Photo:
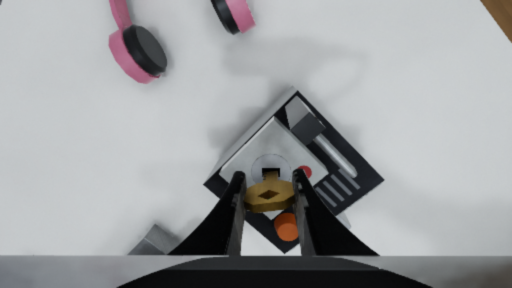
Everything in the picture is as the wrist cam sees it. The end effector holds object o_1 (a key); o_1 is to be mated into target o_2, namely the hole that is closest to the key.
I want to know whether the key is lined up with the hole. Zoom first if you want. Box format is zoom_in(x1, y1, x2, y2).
zoom_in(240, 120, 340, 220)
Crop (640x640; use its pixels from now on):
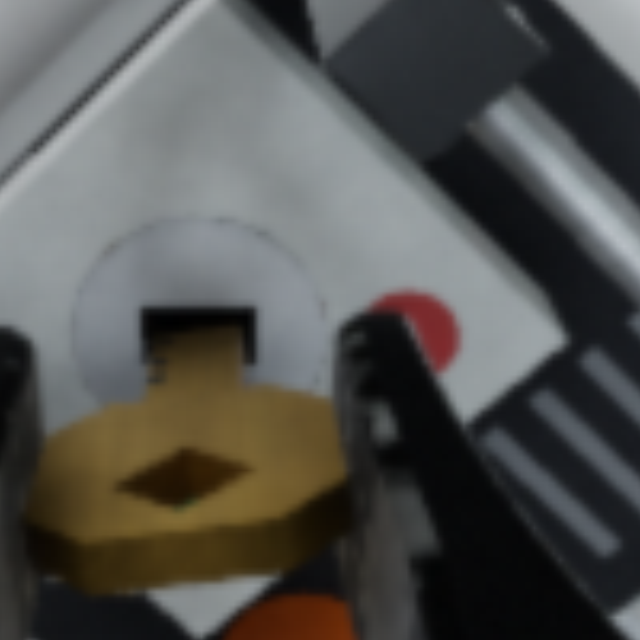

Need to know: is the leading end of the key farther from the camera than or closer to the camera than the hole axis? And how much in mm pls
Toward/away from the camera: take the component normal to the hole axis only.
0 mm

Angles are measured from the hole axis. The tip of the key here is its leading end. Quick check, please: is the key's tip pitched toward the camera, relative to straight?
No

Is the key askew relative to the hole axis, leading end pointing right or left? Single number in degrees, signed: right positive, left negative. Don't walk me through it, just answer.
1
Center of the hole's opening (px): [198, 336]
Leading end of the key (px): [199, 338]
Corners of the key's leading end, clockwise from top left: [159, 331], [235, 320], [239, 345], [163, 355]
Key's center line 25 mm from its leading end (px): [193, 420]
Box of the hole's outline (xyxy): [146, 312, 250, 360]
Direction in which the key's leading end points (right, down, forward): [0.09, -0.21, 0.97]
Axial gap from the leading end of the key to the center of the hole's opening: 0 mm
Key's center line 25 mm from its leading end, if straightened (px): [194, 445]
